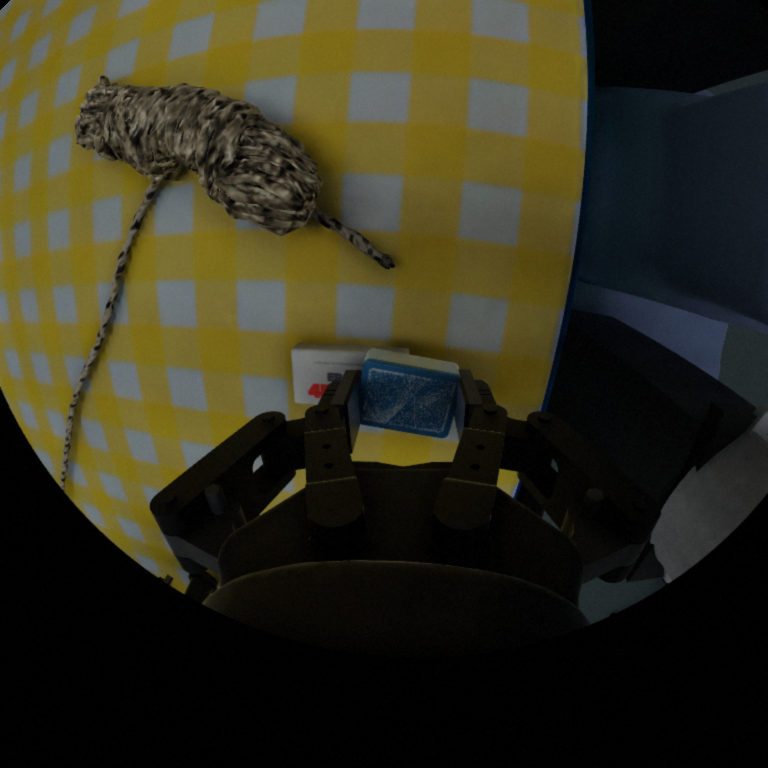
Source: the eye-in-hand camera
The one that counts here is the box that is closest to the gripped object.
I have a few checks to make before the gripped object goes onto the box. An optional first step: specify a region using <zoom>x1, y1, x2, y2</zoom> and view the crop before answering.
<zoom>220, 200, 590, 570</zoom>
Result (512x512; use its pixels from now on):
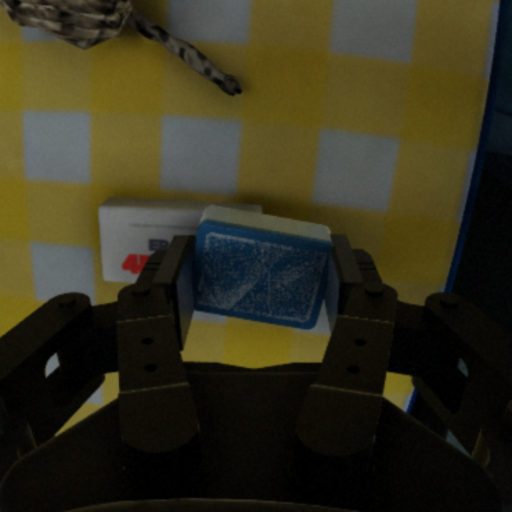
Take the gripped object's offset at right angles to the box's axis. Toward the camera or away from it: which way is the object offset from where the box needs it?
Toward
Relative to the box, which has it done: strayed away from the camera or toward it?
toward
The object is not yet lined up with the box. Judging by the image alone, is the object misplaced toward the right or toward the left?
Toward the right
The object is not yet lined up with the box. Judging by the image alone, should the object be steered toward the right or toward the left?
Toward the left
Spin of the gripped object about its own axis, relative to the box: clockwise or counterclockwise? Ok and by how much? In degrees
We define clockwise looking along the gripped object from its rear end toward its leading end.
Clockwise, 7 degrees
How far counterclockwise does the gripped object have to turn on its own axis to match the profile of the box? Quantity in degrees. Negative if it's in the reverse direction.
7
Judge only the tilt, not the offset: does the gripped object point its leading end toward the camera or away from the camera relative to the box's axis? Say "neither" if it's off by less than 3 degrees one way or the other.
neither
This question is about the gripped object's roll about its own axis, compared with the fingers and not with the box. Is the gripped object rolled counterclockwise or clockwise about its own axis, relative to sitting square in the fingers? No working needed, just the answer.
Clockwise
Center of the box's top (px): x=177, y=250
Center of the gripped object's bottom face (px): x=260, y=254
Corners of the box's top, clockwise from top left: x=96, y=205, x=262, y=214, x=257, y=293, x=102, y=282
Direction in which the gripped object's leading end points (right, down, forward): [0.07, -0.41, 0.91]
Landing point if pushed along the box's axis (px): x=260, y=247
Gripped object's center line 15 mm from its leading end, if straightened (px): x=259, y=273
